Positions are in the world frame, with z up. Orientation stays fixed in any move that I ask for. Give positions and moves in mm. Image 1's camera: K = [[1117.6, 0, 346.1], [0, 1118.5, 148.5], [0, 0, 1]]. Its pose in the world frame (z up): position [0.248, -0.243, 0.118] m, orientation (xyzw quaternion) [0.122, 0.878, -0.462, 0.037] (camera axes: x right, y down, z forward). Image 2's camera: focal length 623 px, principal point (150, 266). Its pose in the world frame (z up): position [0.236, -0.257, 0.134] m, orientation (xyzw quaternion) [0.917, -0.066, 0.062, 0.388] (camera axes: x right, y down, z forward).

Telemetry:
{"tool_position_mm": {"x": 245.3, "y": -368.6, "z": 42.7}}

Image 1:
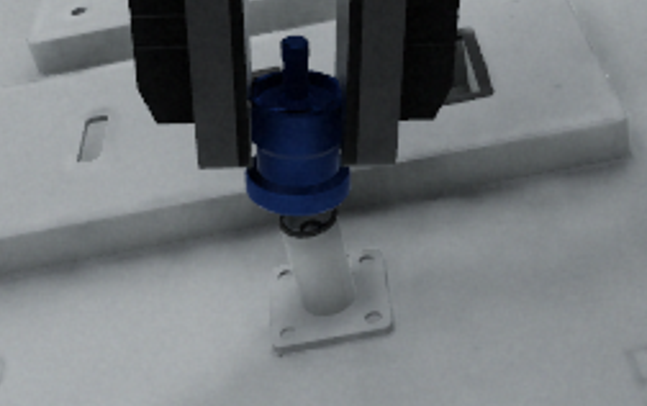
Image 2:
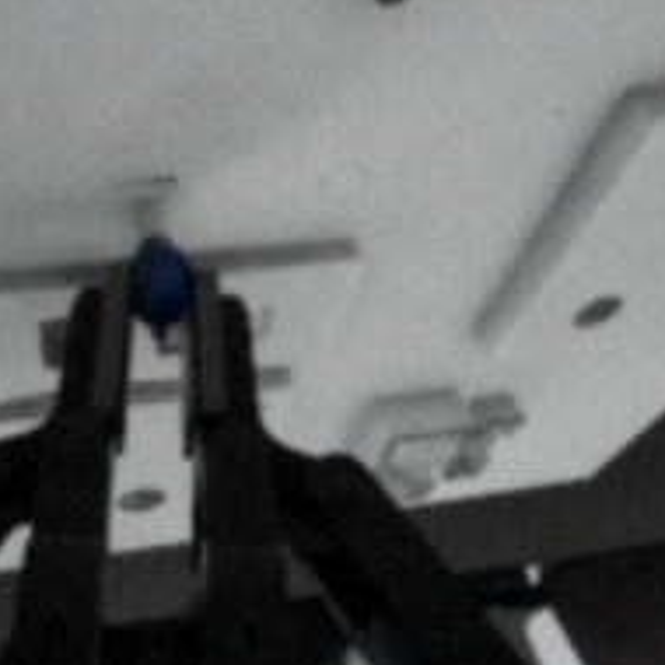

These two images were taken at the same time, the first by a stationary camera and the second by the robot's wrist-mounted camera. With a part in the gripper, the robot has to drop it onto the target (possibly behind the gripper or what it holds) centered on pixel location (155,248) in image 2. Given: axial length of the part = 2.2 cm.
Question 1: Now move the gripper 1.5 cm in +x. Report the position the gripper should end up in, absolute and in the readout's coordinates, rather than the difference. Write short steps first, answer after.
Now at {"x": 245.3, "y": -368.6, "z": 42.7}
Move by {"x": 15.0, "y": 0.0, "z": 0.0}
x: 245.3 + 15.0 = 260.3
y: -368.6 + 0.0 = -368.6
z: 42.7 + 0.0 = 42.7
=> {"x": 260.3, "y": -368.6, "z": 42.7}
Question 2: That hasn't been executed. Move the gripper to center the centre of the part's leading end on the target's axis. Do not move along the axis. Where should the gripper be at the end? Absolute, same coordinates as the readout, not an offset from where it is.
{"x": 245.0, "y": -368.2, "z": 42.7}
